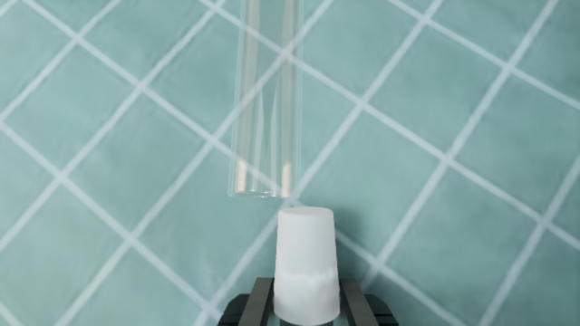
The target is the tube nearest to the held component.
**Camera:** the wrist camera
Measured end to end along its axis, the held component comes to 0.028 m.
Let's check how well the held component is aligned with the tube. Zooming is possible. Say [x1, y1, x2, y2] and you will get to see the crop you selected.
[190, 106, 410, 326]
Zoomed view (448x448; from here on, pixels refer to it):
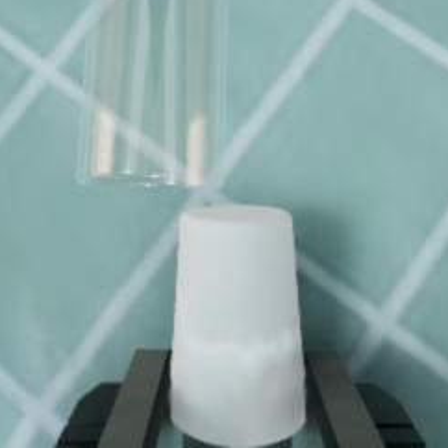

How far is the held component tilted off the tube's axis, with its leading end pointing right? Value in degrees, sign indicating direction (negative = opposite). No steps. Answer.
-2.0

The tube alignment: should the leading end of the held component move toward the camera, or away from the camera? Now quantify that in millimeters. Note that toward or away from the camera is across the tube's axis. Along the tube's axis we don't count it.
Can't tell exactly from this view: probably between 13.0 mm toward and 2.0 mm toward. A closer look or another angle would help.

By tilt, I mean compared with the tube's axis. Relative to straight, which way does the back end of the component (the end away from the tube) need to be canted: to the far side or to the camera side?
Camera side

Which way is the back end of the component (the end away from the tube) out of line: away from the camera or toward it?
Away from the camera
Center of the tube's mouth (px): (150, 184)
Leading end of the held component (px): (235, 211)
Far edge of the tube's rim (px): (155, 188)
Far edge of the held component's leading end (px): (231, 204)
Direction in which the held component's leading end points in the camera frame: [-0.01, -1.00, 0.02]
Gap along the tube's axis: 3.3 mm
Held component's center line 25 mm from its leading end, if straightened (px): (233, 399)
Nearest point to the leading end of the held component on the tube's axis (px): (149, 209)
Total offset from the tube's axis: 12.8 mm
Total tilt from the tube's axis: 9.8°
